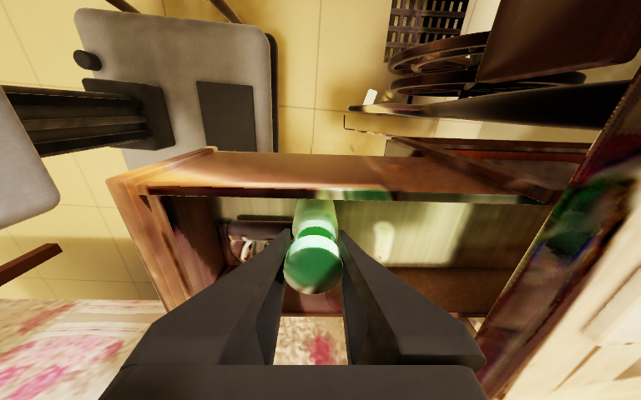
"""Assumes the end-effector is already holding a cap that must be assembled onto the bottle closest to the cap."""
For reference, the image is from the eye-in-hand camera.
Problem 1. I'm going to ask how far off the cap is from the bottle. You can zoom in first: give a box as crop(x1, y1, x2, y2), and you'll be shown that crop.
crop(270, 200, 370, 300)
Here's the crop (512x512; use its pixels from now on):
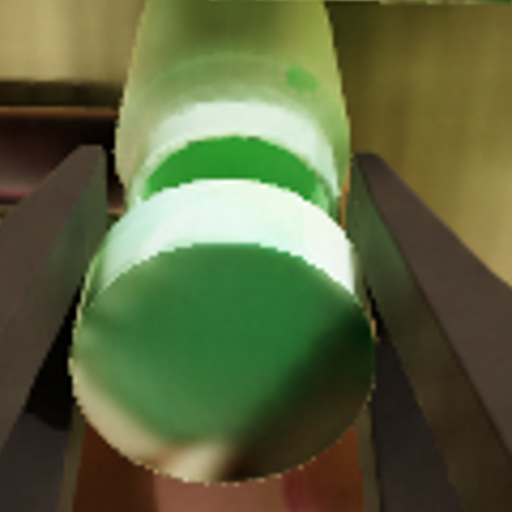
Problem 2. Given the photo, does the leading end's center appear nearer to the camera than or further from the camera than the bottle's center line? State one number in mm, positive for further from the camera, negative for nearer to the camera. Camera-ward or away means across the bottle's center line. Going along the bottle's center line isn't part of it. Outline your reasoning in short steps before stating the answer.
Leading end at (225, 296), bottle at (232, 220)
Gap along the axis ≈ 10.2 mm
Pushed straight on, it lands at (226, 234)
Its miss has a component of 14.0 px further from the camera
Scale that way ≈ 7.0 px/mm
Offset = 14.0 / 7.0 = 2.0 mm
Answer: 2.0
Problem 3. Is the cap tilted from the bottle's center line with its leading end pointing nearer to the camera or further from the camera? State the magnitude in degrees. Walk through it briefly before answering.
If it were straight, the cap would be seen about 42° from end-on
It's seen about 38° from end-on
Its rear end leans 42 - 38 = 4° nearer to the camera, so its leading end points further from the camera
Answer: further, 4 deg
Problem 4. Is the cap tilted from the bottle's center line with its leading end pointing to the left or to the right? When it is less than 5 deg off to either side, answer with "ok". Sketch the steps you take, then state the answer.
Leading end at (225, 296)
10 mm back along its center line: (224, 364)
If it were straight, that would be at (223, 369)
The difference has a component of 0.9 px to the right
At about 10.39 px/mm, that's 0.9 / 10.39 = 0.1 mm
Its rear end leans asin(0.1 / 10) = 1° that way, so its leading end points to the left
Answer: ok
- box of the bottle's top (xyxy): [123, 129, 340, 303]
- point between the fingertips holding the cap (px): (227, 188)
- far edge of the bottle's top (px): (230, 305)
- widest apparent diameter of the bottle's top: 218 px
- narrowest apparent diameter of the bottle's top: 175 px
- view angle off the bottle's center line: 38 deg
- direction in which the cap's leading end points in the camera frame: [-0.03, -0.36, 0.93]
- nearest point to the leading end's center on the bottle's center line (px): (231, 282)
